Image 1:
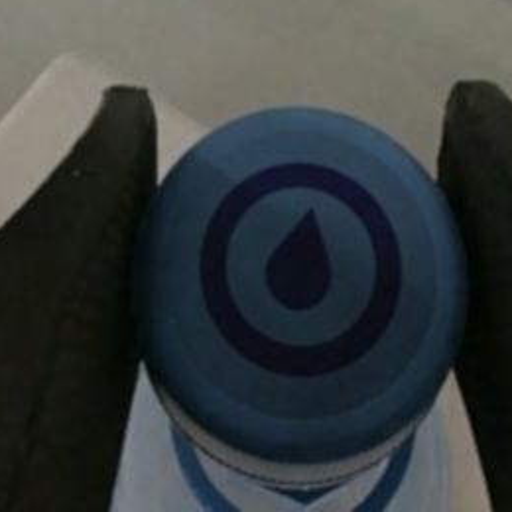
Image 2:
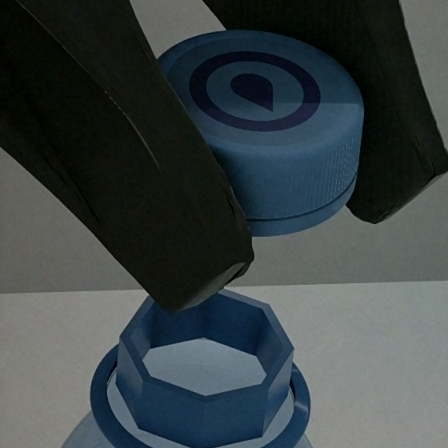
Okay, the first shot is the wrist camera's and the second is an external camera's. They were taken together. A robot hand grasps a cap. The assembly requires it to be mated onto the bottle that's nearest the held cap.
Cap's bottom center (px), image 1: (295, 301)
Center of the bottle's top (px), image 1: (299, 382)
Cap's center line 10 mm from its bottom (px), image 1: (299, 273)
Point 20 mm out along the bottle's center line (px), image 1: (312, 343)
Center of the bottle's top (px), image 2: (207, 341)
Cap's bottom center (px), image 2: (245, 166)
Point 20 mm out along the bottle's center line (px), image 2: (218, 240)
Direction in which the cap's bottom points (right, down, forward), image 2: [-0.16, 0.77, 0.62]
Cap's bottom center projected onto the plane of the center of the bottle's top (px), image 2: (225, 337)
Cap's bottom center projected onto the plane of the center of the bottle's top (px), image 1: (277, 374)

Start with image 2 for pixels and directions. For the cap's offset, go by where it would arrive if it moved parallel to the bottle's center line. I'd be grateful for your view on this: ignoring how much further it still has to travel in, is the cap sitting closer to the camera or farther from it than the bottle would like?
farther

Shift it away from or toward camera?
Toward

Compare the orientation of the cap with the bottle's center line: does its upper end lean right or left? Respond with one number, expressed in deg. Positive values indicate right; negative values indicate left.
1

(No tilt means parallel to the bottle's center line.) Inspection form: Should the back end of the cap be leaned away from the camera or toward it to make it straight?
The back end should be leaned 2° toward the camera.

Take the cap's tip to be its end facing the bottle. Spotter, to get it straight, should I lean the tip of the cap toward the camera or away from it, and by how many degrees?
Away from the camera, 2°

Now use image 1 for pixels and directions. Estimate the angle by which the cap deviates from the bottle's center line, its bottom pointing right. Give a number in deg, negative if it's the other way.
2

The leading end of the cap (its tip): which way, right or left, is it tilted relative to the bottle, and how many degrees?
Right, 2°
